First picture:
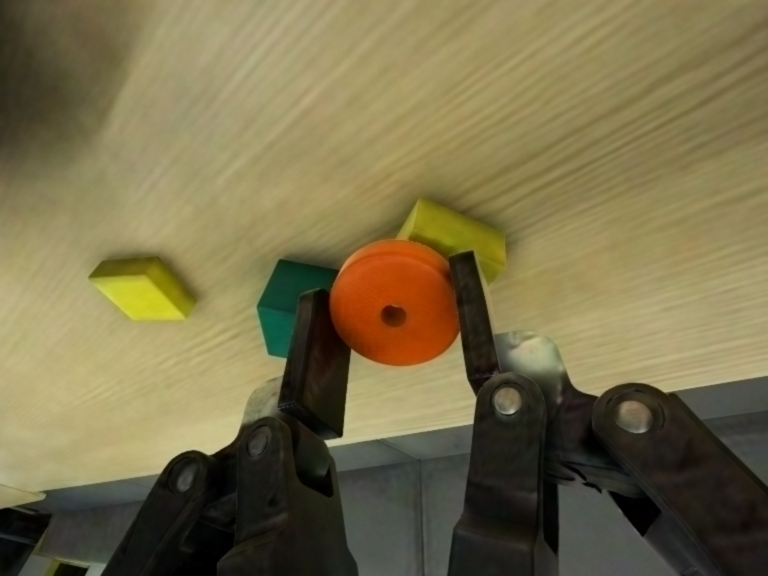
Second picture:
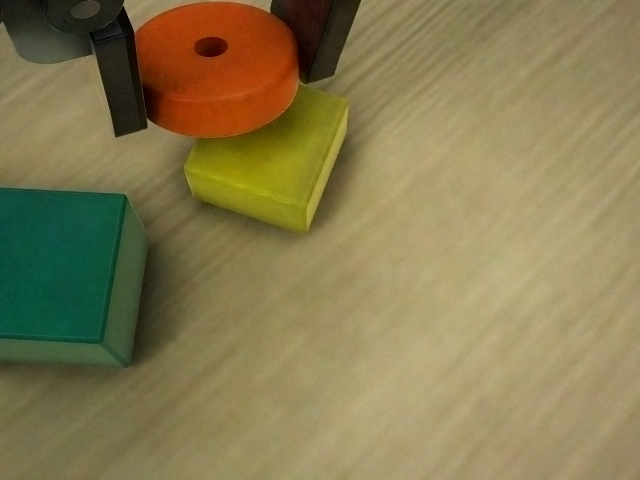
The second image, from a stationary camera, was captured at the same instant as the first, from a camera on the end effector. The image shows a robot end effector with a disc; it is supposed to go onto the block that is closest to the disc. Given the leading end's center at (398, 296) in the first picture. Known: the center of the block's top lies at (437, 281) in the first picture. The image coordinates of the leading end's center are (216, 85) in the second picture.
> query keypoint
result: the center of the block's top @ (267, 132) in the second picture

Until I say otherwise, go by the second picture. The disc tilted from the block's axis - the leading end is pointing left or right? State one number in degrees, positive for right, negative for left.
-4
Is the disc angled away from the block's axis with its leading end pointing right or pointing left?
left
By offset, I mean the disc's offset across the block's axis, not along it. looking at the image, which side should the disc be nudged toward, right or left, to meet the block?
right
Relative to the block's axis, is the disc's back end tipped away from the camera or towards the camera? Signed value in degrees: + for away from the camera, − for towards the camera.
19
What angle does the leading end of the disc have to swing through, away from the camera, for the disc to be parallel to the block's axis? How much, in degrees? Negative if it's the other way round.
19
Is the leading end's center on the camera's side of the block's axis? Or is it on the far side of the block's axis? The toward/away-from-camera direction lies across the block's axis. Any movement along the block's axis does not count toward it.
far side
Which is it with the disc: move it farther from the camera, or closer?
Move it closer to the camera, 7 mm.
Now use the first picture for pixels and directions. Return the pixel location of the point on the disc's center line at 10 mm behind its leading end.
(394, 315)
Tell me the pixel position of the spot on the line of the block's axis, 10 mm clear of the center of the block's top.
(434, 305)
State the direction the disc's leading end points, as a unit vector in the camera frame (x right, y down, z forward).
[0.14, -0.50, 0.86]
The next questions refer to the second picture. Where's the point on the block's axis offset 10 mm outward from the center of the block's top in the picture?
(264, 109)
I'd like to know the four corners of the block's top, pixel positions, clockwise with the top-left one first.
(232, 61), (350, 97), (305, 209), (180, 168)
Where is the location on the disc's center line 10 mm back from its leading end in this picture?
(211, 47)
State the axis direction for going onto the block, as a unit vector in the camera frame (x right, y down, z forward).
[-0.01, 0.37, 0.93]
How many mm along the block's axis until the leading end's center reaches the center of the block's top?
12 mm
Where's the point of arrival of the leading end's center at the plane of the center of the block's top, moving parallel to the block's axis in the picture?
(222, 114)
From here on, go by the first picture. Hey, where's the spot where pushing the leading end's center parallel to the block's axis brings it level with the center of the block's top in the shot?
(404, 265)
